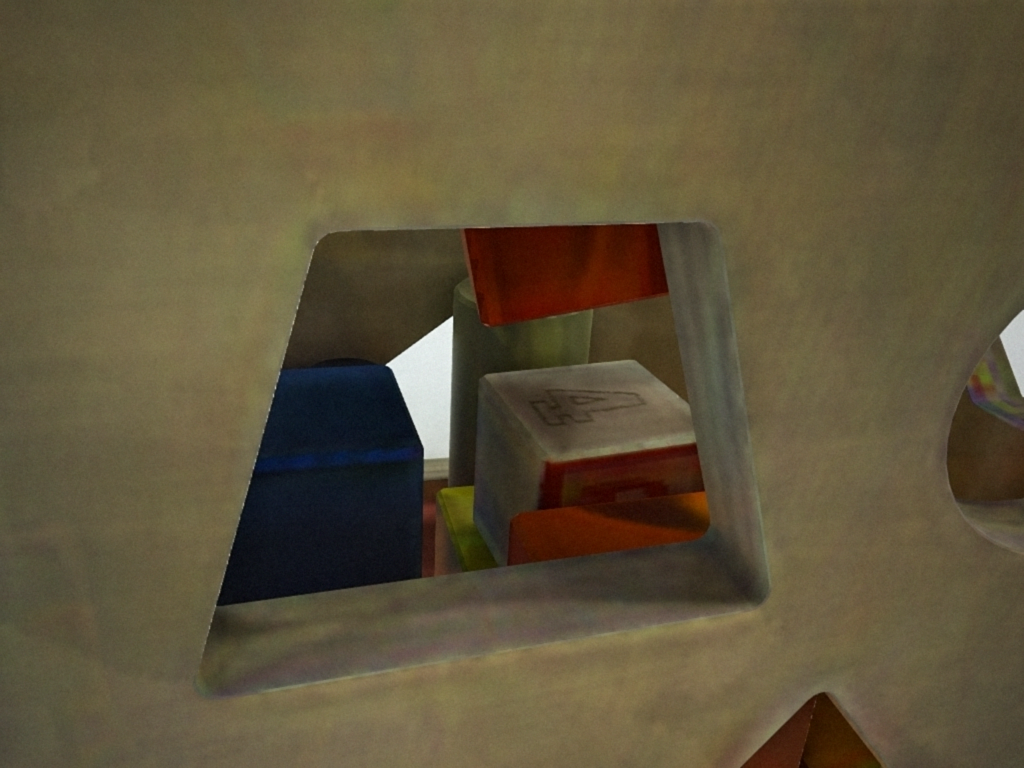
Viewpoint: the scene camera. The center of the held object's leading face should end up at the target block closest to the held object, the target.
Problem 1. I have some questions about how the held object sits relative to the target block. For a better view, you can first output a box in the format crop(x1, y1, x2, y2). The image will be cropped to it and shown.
crop(470, 160, 870, 560)
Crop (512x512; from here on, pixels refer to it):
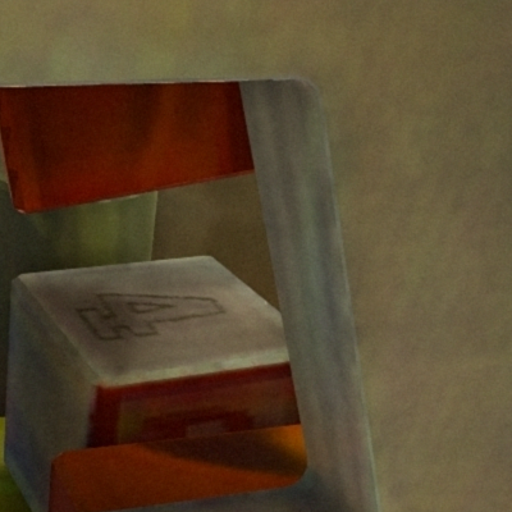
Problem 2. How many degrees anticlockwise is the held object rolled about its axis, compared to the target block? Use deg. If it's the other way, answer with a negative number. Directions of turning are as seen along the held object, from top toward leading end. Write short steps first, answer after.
Across its leading end, its midline runs from (3, 171) to (251, 126)
Matched to the target block, that would run from (9, 180) to (240, 118)
So it's rolled about 13° clockwise
Final answer: -13
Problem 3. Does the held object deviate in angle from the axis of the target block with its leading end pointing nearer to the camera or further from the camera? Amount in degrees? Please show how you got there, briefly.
If it were straight, the held object would be seen about 73° from end-on
It's seen about 70° from end-on
Its top leans 73 - 70 = 3° nearer to the camera, so its leading end points further from the camera
Final answer: 3° further
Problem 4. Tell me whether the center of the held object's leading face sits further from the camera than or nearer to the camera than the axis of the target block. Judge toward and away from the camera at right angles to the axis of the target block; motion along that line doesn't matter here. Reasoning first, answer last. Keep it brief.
Leading end at (128, 148), target block at (119, 314)
Gap along the axis ≈ 19.7 mm
Pushed straight on, it lands at (115, 303)
Its miss has a component of 10.0 px further from the camera
Scale that way ≈ 3.52 px/mm
Offset = 10.0 / 3.52 = 2.8 mm
Final answer: further
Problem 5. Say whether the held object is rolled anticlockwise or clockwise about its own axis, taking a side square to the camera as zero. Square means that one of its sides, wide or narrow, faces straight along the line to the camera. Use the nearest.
anticlockwise
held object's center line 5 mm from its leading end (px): (123, 106)
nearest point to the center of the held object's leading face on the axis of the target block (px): (133, 156)
